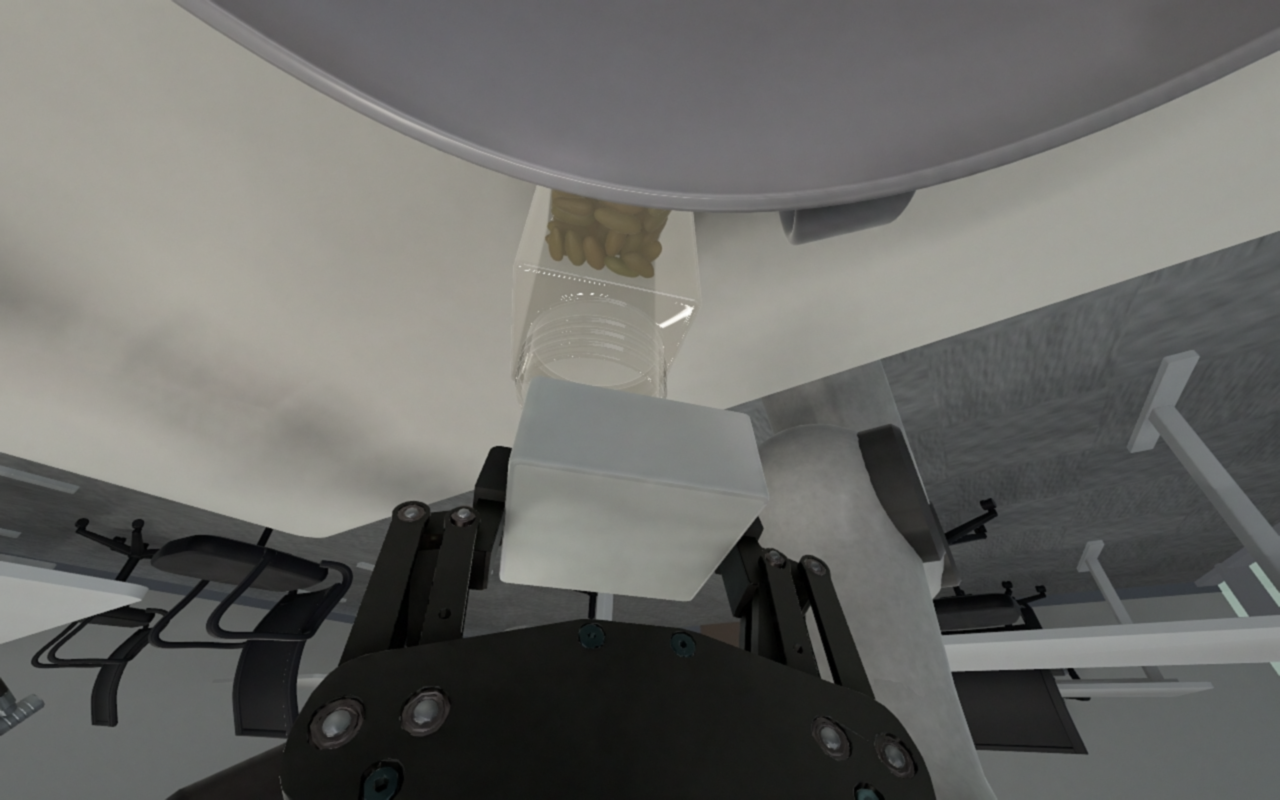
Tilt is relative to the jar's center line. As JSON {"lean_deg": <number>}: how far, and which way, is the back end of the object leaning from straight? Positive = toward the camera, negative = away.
{"lean_deg": 11}

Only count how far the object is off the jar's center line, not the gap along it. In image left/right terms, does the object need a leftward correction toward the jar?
Yes

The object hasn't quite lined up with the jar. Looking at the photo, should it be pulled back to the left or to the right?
It should be pulled back to the left.

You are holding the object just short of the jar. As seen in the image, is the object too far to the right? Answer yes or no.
Yes

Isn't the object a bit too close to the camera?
No

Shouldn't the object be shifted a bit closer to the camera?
Yes
